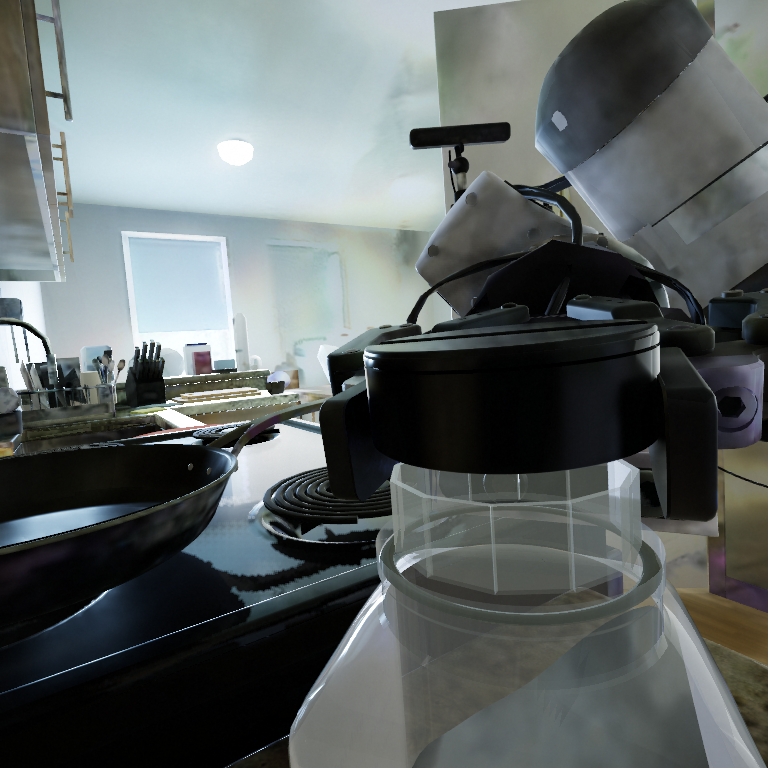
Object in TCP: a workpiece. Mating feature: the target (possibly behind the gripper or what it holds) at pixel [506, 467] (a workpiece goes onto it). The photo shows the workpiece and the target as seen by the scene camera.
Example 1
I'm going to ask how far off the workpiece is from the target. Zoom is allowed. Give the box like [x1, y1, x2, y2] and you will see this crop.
[280, 200, 740, 660]
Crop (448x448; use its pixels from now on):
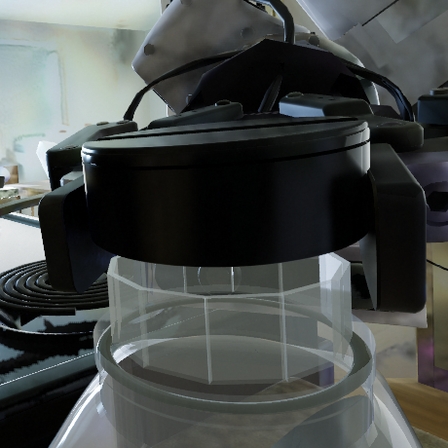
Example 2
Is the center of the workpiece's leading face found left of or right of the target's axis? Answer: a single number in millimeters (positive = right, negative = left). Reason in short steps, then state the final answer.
Bottom at (220, 222), target at (220, 260)
Gap along the axis ≈ 8.2 mm
Pushed straight on, it lands at (222, 260)
Its miss has a component of 2.1 px right
Scale that way ≈ 4.86 px/mm
Offset = 2.1 / 4.86 = 0.4 mm
=> 0.4
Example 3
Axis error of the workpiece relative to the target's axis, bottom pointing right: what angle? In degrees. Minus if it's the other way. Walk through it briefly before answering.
Bottom at (220, 222)
10 mm back along its center line: (217, 175)
If it were straight, that would be at (218, 174)
The difference has a component of 0.6 px left
At about 4.95 px/mm, that's 0.6 / 4.95 = 0.1 mm
Its top leans asin(0.1 / 10) = 1° that way, so its bottom points right
=> 1
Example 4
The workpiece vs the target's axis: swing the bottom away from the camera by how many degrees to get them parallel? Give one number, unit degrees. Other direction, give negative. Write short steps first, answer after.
If it were straight, the workpiece would be seen about 80° from end-on
It's seen about 75° from end-on
Its top leans 80 - 75 = 5° closer to the camera, so its bottom points farther from the camera
=> -5
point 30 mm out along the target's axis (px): (212, 118)
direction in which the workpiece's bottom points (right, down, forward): [0.10, 0.98, 0.15]
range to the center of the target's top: 10.5 cm
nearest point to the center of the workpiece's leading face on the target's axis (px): (218, 222)
